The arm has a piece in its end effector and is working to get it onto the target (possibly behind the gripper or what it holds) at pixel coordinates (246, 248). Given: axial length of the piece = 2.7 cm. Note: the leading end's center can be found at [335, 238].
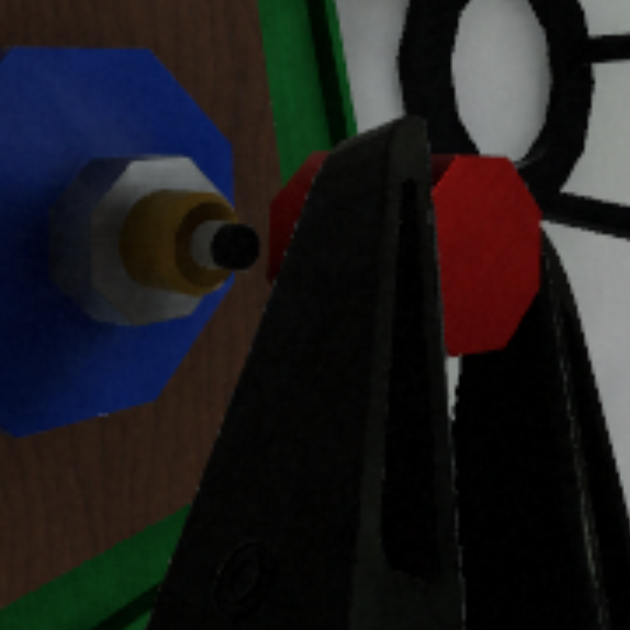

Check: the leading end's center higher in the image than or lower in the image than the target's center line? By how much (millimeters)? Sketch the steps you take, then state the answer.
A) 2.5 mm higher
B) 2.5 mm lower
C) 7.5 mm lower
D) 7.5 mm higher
Leading end at [335, 238], target at [246, 248]
Gap along the axis ≈ 16.3 mm
Pushed straight on, it lands at [259, 231]
Its miss has a component of 17.5 px up in the image
Scale that way ≈ 6.87 px/mm
Offset = 17.5 / 6.87 = 2.5 mm
=> A
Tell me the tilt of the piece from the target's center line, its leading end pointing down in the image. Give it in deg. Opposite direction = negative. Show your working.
Leading end at [335, 238]
20 mm back along its center line: [440, 249]
If it were straight, that would be at [443, 248]
The difference has a component of 1.3 px down in the image
At about 7.99 px/mm, that's 1.3 / 7.99 = 0.2 mm
Its tail end leans asin(0.2 / 20) = 1° that way, so its leading end points up in the image
=> -1
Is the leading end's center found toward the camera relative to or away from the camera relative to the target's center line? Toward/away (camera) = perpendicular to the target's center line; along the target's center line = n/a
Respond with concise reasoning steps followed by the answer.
Leading end at [335, 238], target at [246, 248]
Gap along the axis ≈ 16.3 mm
Pushed straight on, it lands at [259, 231]
Its miss has a component of 10.3 px away from the camera
Scale that way ≈ 5.2 px/mm
Offset = 10.3 / 5.2 = 2.0 mm
=> Away
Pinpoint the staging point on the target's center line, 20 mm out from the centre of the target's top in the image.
[341, 258]
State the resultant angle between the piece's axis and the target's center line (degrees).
2
